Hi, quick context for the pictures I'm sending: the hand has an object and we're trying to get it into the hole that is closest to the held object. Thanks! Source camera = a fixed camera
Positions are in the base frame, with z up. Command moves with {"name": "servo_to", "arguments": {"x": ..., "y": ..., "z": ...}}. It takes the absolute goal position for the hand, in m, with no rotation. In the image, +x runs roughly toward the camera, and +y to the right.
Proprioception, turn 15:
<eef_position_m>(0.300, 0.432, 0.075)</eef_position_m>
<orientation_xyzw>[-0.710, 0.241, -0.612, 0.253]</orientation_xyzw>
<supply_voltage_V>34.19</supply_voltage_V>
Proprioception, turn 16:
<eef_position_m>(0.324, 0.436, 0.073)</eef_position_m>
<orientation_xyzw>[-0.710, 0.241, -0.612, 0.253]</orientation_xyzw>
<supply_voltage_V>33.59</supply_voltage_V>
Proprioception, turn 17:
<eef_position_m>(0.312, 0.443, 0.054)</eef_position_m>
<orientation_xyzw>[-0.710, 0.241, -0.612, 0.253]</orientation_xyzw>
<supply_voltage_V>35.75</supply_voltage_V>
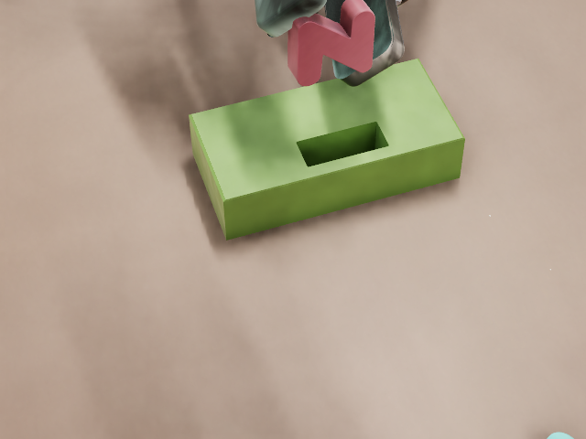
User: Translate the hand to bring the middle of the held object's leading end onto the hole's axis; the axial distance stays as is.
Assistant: {"name": "servo_to", "arguments": {"x": 0.318, "y": 0.447, "z": 0.054}}
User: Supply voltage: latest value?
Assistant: 35.75 V
